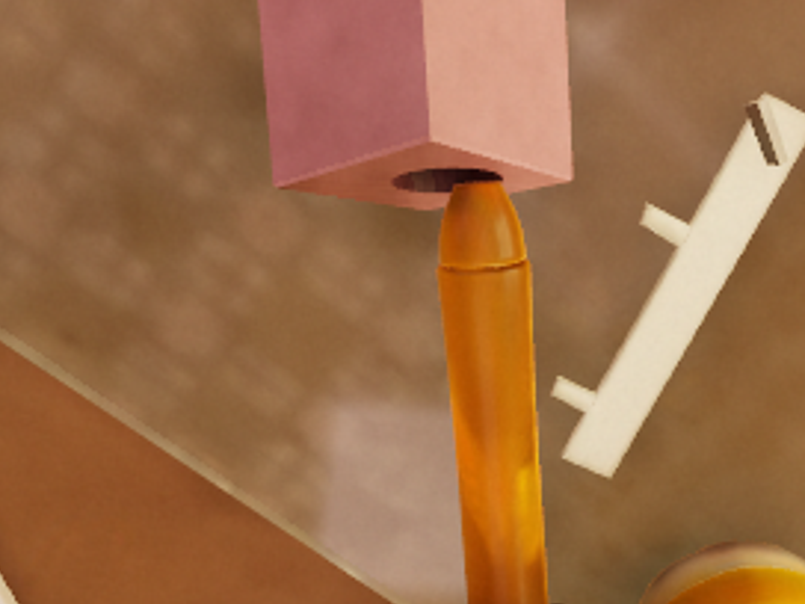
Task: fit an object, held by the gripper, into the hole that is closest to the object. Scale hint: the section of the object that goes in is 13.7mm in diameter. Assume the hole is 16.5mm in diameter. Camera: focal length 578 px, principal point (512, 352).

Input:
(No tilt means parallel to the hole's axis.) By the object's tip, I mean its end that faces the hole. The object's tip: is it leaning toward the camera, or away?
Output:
toward

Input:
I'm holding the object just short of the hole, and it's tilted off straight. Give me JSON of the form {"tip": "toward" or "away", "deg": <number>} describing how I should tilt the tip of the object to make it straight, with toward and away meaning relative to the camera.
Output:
{"tip": "away", "deg": 14.4}

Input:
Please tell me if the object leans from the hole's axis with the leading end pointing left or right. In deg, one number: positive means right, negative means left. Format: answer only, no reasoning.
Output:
-1.4

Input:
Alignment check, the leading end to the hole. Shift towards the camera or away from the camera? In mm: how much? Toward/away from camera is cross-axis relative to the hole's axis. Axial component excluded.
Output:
5.3 mm away

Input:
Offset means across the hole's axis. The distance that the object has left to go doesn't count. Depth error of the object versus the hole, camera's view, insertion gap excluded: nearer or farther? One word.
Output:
nearer

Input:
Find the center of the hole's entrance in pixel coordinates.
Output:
(447, 181)

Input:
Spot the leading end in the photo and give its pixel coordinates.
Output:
(477, 182)

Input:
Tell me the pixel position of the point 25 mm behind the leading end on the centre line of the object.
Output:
(489, 351)

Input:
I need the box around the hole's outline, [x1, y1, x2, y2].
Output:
[391, 167, 503, 193]

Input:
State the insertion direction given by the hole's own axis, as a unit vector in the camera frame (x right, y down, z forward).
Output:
[-0.05, -1.00, -0.07]

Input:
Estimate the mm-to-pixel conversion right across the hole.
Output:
6.8

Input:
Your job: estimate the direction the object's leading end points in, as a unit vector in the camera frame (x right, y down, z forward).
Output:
[-0.06, -0.95, -0.32]

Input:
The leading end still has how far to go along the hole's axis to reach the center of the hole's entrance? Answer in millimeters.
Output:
1.5 mm

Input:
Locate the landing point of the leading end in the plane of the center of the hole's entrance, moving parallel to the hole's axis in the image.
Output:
(476, 171)

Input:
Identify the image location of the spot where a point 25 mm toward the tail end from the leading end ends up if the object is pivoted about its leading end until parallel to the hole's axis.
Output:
(487, 360)

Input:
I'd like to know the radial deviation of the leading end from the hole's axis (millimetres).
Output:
6.8
